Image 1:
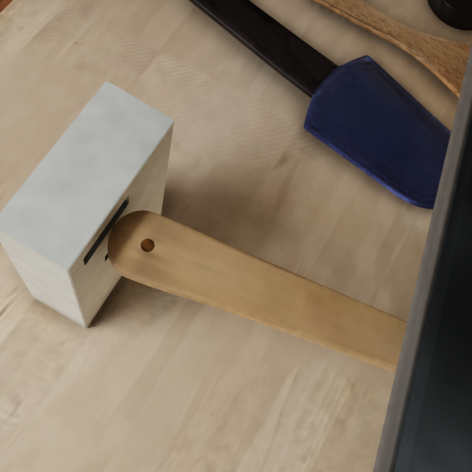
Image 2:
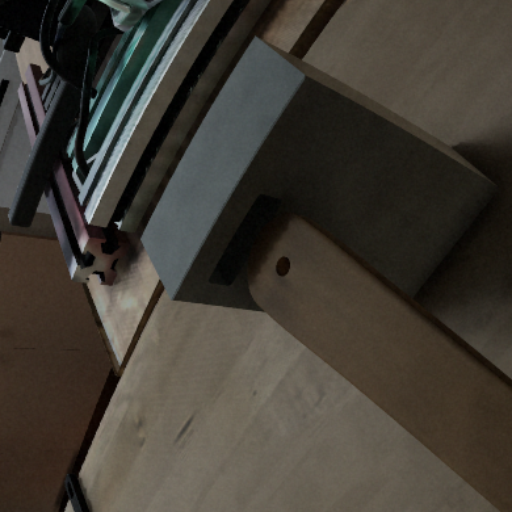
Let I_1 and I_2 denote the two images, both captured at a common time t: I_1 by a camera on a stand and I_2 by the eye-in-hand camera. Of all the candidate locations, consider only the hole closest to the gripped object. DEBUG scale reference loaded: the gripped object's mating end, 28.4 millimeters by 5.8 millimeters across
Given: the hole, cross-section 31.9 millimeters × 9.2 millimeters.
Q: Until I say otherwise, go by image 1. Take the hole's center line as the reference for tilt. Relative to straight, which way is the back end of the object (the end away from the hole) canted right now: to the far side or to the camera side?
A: Far side
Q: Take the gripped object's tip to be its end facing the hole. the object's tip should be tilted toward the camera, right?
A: no
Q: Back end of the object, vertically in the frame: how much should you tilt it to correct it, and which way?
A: 9°, down
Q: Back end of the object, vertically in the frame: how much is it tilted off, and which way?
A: 9°, up
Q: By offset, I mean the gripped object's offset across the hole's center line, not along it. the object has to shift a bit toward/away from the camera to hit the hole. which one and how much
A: toward, 5.4 mm
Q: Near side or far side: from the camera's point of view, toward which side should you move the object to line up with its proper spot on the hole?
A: Near side
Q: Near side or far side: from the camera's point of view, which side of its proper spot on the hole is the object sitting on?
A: Far side
